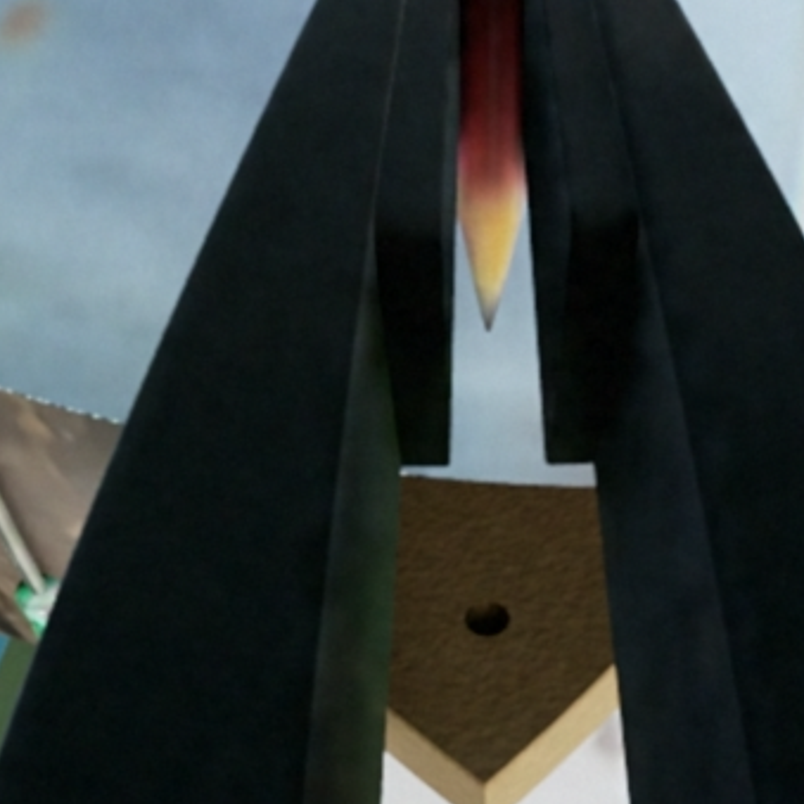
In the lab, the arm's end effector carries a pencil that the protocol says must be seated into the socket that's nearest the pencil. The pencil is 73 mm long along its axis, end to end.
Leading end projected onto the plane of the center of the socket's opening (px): (489, 627)
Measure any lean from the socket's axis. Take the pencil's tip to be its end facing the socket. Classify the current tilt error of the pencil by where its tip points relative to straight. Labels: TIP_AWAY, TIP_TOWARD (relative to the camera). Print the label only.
TIP_TOWARD
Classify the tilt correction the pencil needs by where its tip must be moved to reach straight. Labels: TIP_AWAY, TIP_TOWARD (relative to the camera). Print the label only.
TIP_AWAY
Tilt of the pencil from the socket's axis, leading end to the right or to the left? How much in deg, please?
1° left
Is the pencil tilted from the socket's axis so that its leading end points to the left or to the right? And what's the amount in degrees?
1° left
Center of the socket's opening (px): (487, 618)
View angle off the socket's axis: 30°
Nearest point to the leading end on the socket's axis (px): (485, 320)
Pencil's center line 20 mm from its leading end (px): (490, 155)
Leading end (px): (488, 330)
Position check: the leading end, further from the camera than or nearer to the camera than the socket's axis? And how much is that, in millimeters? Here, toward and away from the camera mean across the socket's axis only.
1.6 mm nearer
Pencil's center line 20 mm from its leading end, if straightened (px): (487, 165)
